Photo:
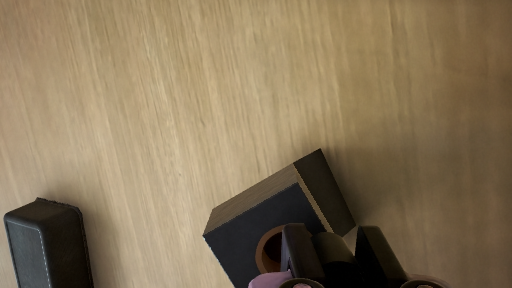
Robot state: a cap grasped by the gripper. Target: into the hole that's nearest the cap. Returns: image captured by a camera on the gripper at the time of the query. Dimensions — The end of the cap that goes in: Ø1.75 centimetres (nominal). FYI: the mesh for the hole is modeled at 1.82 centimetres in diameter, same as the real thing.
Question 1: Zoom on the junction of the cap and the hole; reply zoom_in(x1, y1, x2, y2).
zoom_in(190, 78, 400, 288)
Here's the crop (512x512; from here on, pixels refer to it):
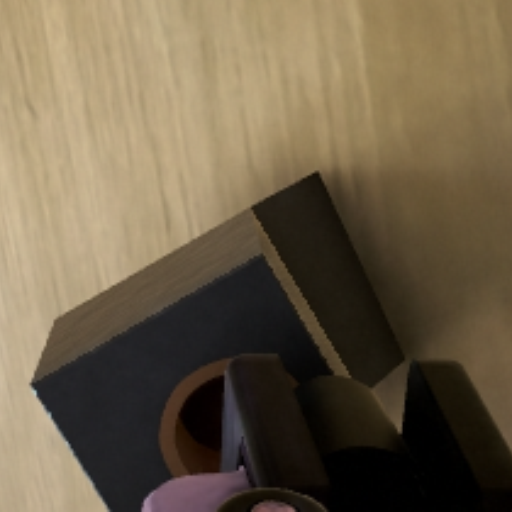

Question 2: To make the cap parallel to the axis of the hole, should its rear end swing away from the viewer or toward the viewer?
toward

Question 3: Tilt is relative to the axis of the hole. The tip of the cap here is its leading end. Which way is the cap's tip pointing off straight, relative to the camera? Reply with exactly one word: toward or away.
toward

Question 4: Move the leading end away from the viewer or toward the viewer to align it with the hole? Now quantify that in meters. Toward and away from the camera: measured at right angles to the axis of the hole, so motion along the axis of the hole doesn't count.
away, 0.0016 m

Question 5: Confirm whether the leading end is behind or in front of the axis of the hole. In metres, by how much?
in front, 0.0016 m

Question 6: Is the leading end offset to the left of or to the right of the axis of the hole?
right

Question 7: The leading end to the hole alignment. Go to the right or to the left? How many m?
left, 0.0124 m

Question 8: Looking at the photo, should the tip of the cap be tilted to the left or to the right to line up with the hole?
To the right.

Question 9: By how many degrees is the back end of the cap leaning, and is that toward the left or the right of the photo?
2°, toward the right.

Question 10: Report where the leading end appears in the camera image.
(329, 426)

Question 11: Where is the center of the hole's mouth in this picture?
(238, 434)

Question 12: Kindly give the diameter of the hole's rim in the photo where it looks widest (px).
129 px

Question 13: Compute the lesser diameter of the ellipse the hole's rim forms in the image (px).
123 px

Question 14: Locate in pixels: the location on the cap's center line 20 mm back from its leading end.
(355, 505)

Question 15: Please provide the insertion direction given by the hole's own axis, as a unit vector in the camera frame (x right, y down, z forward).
[0.02, -0.14, 0.99]

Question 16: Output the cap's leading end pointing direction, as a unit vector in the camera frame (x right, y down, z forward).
[-0.04, -0.28, 0.96]

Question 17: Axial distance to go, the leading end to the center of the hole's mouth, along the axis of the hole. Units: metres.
0.0078 m

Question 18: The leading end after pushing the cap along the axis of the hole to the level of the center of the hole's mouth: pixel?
(323, 407)

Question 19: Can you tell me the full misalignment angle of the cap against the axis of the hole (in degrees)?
8 degrees
